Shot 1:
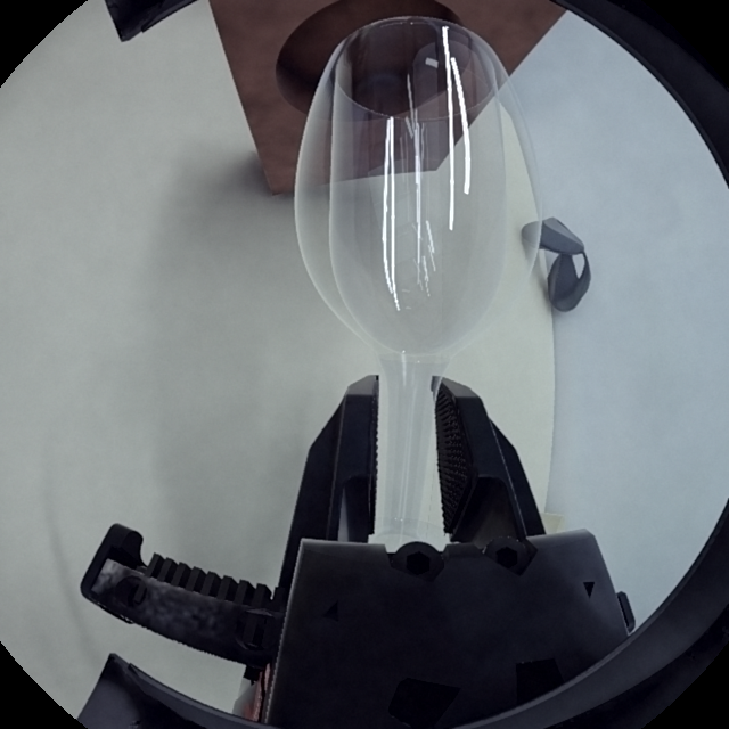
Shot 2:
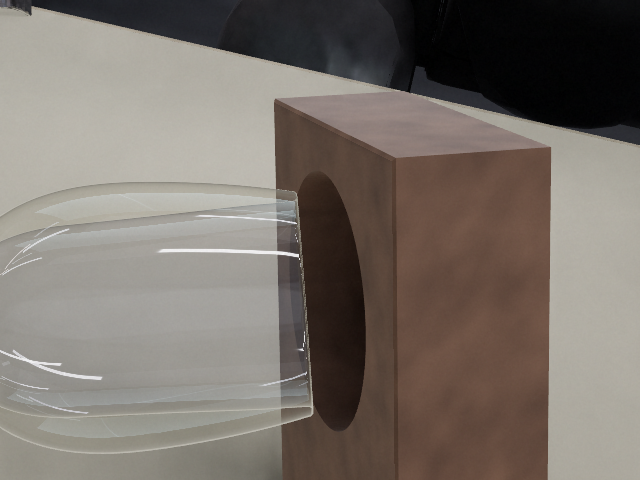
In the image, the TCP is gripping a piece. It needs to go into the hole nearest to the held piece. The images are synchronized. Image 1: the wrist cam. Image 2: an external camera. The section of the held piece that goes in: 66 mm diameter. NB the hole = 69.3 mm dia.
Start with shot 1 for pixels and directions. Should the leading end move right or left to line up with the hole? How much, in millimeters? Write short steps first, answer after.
Leading end at (415, 76), hole at (376, 67)
Gap along the axis ≈ 8.5 mm
Pushed straight in, it lands at (408, 61)
Its miss has a component of 31.4 px right
Scale that way ≈ 2.82 px/mm
Offset = 31.4 / 2.82 = 11.1 mm
Answer: 11.1 mm left
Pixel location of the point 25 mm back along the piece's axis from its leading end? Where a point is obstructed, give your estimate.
(417, 130)
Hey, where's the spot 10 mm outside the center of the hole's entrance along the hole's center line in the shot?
(384, 85)
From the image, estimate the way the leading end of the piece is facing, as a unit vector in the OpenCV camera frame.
[0.04, -0.99, -0.15]
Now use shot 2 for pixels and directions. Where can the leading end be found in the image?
(305, 303)
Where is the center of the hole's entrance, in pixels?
(325, 301)
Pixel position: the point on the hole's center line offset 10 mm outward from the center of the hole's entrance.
(288, 304)
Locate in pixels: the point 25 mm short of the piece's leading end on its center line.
(208, 310)
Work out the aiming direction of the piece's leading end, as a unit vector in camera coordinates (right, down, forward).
[1.00, -0.08, 0.02]
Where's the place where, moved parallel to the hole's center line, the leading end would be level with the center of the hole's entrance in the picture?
(337, 300)
